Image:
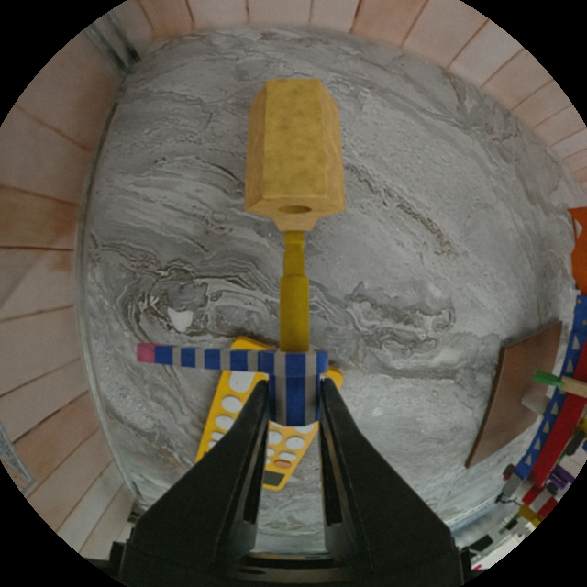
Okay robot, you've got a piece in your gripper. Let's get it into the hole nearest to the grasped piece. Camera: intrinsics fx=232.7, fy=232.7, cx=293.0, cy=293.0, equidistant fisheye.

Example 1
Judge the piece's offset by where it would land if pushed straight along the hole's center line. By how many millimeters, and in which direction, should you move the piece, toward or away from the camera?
3 mm toward the camera
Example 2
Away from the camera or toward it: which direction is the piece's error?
Away from the camera.
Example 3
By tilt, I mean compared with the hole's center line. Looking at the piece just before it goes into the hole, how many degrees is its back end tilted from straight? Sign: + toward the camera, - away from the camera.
+16°
